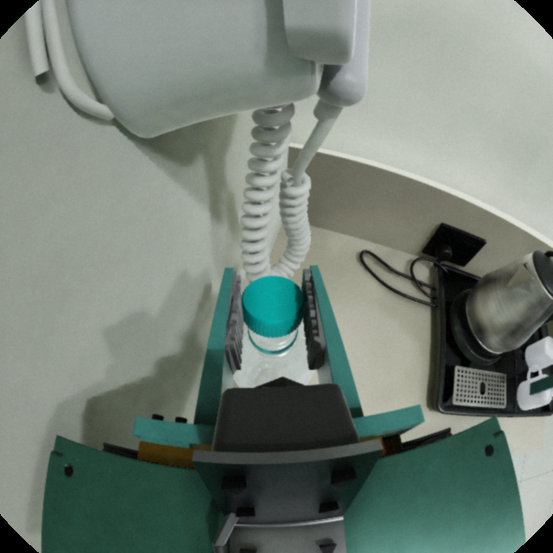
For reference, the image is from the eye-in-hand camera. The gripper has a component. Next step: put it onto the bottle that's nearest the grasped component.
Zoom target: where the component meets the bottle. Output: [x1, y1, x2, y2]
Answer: [210, 260, 330, 380]
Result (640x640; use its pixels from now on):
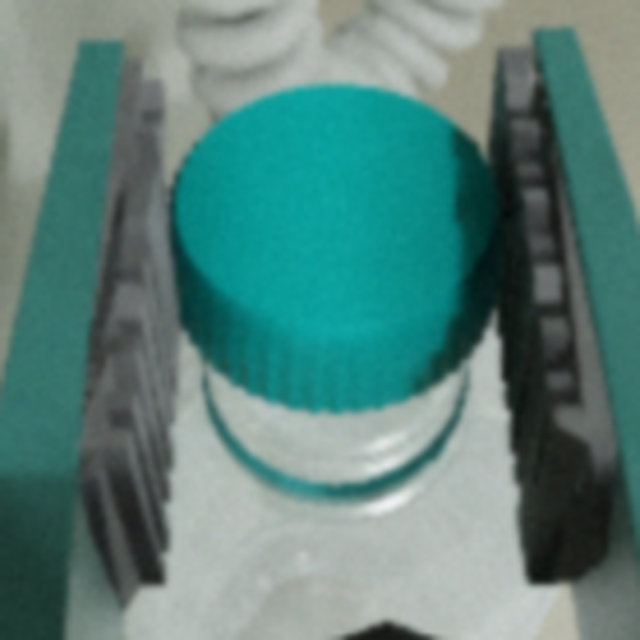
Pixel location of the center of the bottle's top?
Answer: (336, 331)
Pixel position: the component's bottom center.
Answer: (336, 276)
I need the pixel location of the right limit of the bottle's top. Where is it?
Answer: (470, 334)
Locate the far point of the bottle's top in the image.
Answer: (340, 210)
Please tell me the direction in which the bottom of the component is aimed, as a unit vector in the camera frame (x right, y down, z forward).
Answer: [-0.01, 0.72, 0.70]
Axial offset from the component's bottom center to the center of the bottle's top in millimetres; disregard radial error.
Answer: 10.2 mm
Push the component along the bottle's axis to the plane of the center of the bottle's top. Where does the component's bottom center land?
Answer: (334, 315)
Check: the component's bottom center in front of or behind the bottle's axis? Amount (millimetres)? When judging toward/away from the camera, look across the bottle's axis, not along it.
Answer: Behind, 1.8 mm
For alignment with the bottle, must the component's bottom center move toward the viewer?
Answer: Yes
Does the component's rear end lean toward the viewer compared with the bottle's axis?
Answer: No
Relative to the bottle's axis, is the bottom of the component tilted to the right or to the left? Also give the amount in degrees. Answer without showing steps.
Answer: Right, 1°
